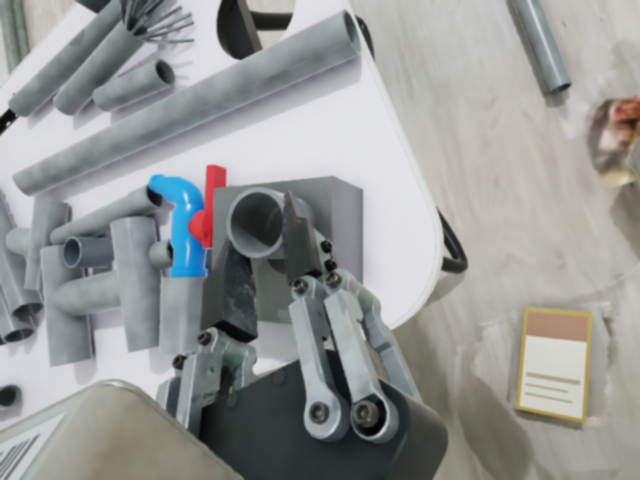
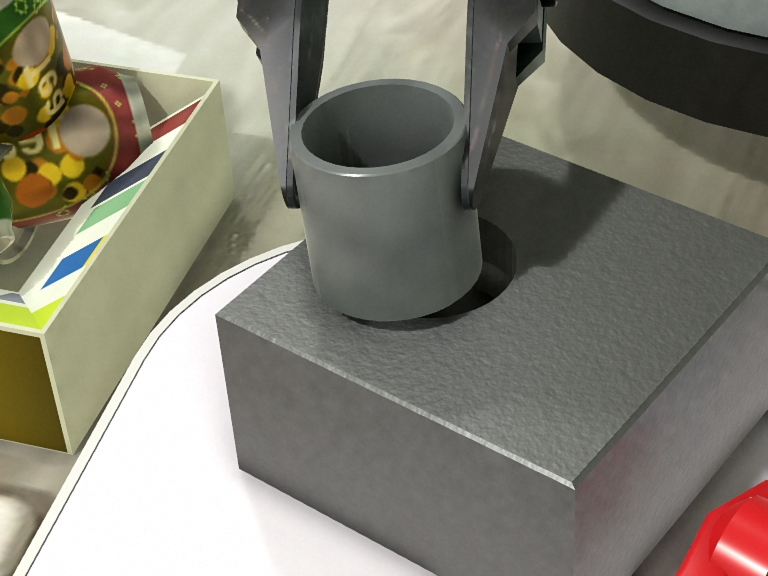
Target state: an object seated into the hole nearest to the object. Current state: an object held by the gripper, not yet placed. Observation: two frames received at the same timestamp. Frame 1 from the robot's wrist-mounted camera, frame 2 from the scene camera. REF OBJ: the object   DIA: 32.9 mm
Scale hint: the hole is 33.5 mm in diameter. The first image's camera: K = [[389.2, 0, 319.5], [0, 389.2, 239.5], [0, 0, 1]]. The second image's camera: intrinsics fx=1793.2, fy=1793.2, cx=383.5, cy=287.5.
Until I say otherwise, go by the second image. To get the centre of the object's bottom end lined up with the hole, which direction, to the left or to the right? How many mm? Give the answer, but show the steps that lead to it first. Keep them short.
Leading end at (397, 269), hole at (432, 261)
Gap along the axis ≈ 3.2 mm
Pushed straight in, it lands at (398, 281)
Its miss has a component of 34.7 px to the left
Scale that way ≈ 5.11 px/mm
Offset = 34.7 / 5.11 = 6.8 mm
So: right, 6.8 mm
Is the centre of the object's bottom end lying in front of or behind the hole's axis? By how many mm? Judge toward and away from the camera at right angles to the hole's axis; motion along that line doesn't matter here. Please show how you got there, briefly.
The second image: leading end at (397, 269), hole at (432, 261)
The first image: leading end at (289, 228), hole at (289, 244)
Let g be the gap along the axis, d the offset away from the second image's camera, and s the offset to the right in the second image
s ≈ -6.8 mm
In the second image it looks -1.1 mm out along the axis: 0.77 g + 0.64 d + 0.01 s = -1.1
In the first image it looks 0.7 mm out along the axis: 0.53 g - 0.58 d + 0.62 s = 0.7
Solving: g = 3.2 mm, d = -5.5 mm
So: in front, 5.5 mm
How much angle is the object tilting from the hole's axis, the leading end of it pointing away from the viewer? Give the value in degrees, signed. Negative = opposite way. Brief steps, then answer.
Leading end at (397, 269)
30 mm back along its center line: (379, 138)
If it were straight, that would be at (389, 143)
The difference has a component of 5.6 px away from the viewer
At about 3.2 px/mm, that's 5.6 / 3.2 = 1.7 mm
Its back end leans asin(1.7 / 30) = 3° that way, so its leading end points toward the viewer
So: -3
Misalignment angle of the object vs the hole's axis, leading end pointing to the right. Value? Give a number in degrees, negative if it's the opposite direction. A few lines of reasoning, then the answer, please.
Leading end at (397, 269)
30 mm back along its center line: (379, 138)
If it were straight, that would be at (389, 143)
The difference has a component of 9.6 px to the left
At about 5.46 px/mm, that's 9.6 / 5.46 = 1.8 mm
Its back end leans asin(1.8 / 30) = 3° that way, so its leading end points to the right
So: 3
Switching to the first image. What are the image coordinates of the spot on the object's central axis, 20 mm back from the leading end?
(270, 225)
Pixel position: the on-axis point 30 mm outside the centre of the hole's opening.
(255, 241)
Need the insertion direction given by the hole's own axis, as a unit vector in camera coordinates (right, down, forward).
[0.46, 0.05, 0.89]
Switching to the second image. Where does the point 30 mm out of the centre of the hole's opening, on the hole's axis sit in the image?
(425, 137)
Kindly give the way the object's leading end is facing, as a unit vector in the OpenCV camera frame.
[0.12, 0.79, 0.60]
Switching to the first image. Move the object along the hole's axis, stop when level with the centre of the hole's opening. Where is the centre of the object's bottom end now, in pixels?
(292, 228)
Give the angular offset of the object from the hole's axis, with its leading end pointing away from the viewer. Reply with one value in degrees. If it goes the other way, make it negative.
5
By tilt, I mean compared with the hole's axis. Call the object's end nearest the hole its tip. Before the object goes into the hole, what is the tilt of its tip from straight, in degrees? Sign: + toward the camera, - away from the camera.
-5°
